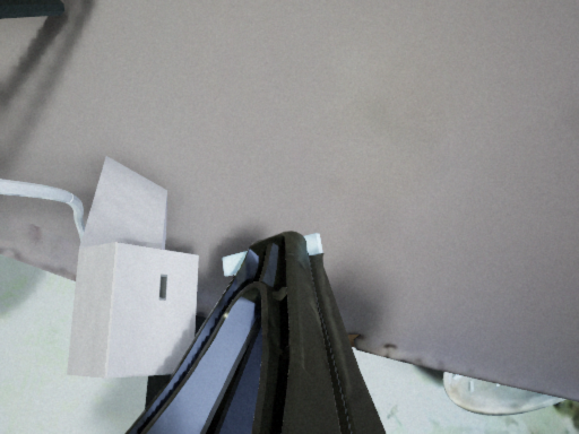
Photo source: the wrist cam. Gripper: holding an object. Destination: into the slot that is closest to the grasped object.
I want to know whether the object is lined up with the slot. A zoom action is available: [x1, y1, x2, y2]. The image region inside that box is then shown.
[130, 210, 250, 330]
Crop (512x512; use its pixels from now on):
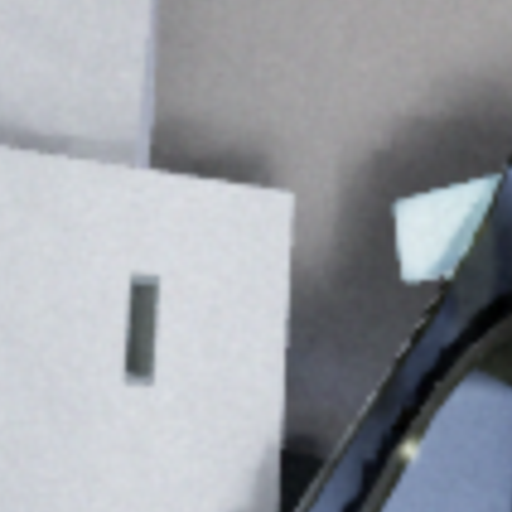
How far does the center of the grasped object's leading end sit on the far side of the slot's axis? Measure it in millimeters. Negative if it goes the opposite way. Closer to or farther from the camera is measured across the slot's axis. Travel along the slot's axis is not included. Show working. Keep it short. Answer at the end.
Leading end at (404, 242), slot at (141, 329)
Gap along the axis ≈ 14.0 mm
Pushed straight in, it lands at (247, 259)
Its miss has a component of 110.6 px further from the camera
Scale that way ≈ 13.09 px/mm
Offset = 110.6 / 13.09 = 8.4 mm
Final answer: 8.4
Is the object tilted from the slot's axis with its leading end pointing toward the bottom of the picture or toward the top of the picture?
Down
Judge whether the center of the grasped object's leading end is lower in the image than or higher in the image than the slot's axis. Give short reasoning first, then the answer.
Leading end at (404, 242), slot at (141, 329)
Gap along the axis ≈ 14.0 mm
Pushed straight in, it lands at (247, 259)
Its miss has a component of 59.4 px toward the top of the picture
Scale that way ≈ 16.49 px/mm
Offset = 59.4 / 16.49 = 3.6 mm
Final answer: Higher
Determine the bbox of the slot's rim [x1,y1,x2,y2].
[126, 282, 157, 376]
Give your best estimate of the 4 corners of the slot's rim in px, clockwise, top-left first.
(131, 282), (157, 284), (151, 376), (126, 374)
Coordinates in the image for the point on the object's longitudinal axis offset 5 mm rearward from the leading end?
(459, 227)
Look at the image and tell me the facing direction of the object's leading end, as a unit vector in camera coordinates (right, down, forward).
[-0.72, 0.23, 0.66]
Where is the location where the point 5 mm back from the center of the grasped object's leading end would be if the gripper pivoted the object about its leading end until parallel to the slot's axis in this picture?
(465, 235)
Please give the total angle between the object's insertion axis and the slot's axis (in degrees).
7°
